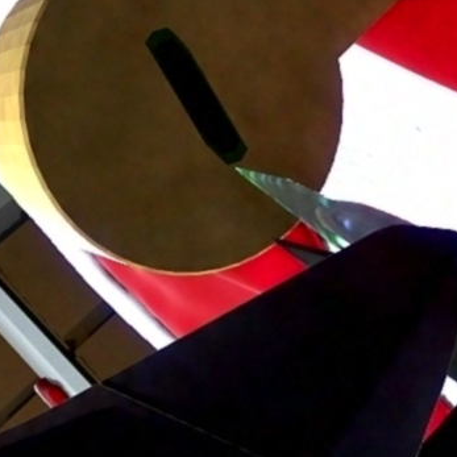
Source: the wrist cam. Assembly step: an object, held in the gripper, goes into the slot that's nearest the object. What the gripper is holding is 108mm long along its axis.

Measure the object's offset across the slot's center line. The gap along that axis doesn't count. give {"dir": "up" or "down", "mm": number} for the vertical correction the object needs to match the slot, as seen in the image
{"dir": "up", "mm": 16.6}
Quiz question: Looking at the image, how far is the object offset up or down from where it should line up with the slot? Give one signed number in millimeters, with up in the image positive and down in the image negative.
-16.6 mm
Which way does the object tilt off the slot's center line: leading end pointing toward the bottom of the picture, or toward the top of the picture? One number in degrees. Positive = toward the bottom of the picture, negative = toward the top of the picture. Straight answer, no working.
-10
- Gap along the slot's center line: 1.9 mm
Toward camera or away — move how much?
9.4 mm toward the camera.
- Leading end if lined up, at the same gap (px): (202, 97)
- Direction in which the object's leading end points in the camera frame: [-0.43, -0.15, 0.89]
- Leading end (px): (252, 202)
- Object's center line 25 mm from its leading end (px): (328, 244)
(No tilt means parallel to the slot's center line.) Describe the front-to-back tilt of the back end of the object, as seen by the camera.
Leaning toward the camera
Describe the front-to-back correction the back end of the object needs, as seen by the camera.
Leaning away from the camera
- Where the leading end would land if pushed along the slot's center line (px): (246, 201)
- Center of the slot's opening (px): (197, 97)
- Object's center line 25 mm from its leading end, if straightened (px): (337, 213)
